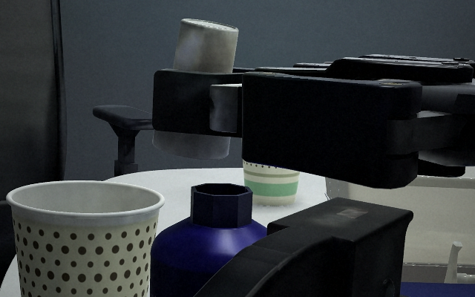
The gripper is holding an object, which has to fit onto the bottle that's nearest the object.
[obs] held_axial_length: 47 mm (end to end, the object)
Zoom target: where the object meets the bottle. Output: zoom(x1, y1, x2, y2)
zoom(40, 0, 290, 250)
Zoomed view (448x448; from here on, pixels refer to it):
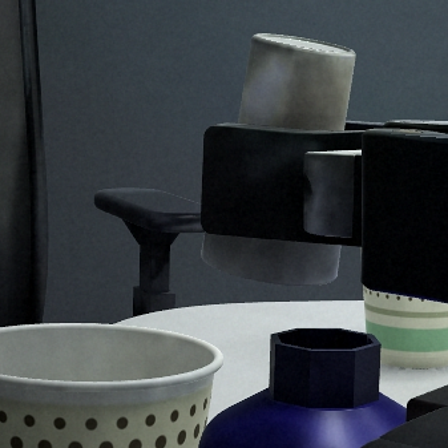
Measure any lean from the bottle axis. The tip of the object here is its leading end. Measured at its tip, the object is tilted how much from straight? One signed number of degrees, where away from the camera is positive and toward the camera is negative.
+4.5°
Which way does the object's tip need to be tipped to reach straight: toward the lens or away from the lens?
Toward the lens, by 4.5°.
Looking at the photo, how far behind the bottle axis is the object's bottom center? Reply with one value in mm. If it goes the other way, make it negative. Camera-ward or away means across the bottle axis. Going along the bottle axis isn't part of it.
7.5
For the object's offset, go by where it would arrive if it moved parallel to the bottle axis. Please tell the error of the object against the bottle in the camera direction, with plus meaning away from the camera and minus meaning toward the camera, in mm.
+7.5 mm
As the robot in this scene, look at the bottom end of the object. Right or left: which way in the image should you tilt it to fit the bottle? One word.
right
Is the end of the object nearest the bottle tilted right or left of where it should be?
left
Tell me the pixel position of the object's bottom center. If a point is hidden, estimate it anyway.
(268, 266)
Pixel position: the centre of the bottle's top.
(325, 339)
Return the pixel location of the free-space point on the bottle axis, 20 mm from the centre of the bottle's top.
(328, 242)
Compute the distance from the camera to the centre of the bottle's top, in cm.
30.3 cm
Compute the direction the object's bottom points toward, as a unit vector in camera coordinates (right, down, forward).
[-0.16, 0.96, 0.24]
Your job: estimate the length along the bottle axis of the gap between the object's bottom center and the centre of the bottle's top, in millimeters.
13.5
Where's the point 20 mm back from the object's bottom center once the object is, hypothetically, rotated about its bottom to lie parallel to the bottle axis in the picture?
(271, 171)
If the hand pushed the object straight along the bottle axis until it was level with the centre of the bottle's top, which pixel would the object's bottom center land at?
(267, 329)
